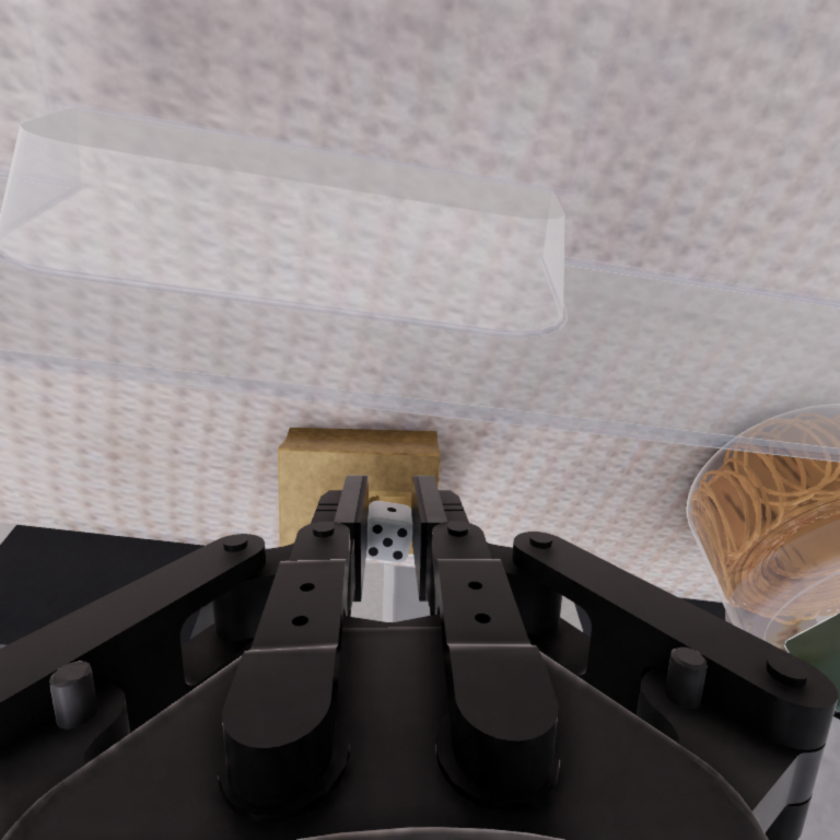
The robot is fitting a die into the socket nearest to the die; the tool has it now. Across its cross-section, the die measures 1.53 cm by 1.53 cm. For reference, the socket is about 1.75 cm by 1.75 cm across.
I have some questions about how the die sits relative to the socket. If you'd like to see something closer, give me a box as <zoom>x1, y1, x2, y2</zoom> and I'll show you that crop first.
<zoom>330, 420, 480, 570</zoom>
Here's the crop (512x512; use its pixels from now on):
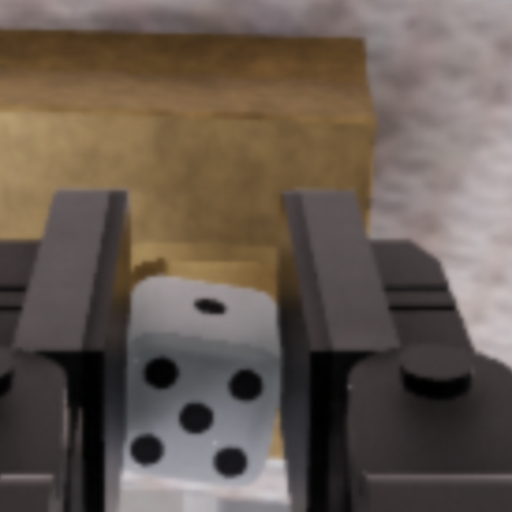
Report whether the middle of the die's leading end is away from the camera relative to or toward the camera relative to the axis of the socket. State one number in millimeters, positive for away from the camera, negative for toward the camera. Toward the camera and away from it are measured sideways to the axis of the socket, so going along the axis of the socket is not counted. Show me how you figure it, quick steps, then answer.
Leading end at (196, 343), socket at (203, 335)
Gap along the axis ≈ 13.7 mm
Pushed straight in, it lands at (200, 288)
Its miss has a component of 47.0 px toward the camera
Scale that way ≈ 8.57 px/mm
Offset = 47.0 / 8.57 = 5.5 mm
Answer: -5.5
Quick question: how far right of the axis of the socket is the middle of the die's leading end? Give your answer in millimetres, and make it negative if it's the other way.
-0.7
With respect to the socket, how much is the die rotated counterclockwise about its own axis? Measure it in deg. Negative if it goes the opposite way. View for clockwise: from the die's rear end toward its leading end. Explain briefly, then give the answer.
Across its leading end, its midline runs from (124, 332) to (268, 354)
Matched to the socket, that would run from (123, 342) to (269, 345)
So it's rolled about 8° clockwise
Answer: -8
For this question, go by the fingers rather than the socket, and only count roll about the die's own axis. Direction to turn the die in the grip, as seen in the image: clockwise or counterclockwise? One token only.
counterclockwise
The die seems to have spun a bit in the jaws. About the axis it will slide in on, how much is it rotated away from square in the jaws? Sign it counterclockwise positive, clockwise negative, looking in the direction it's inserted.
-10°
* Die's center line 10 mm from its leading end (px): (196, 390)
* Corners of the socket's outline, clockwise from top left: (124, 258), (287, 263), (280, 411), (121, 406)
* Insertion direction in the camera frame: [-0.03, -0.24, 0.97]
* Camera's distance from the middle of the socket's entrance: 18.7 cm
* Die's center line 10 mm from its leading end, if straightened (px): (193, 390)
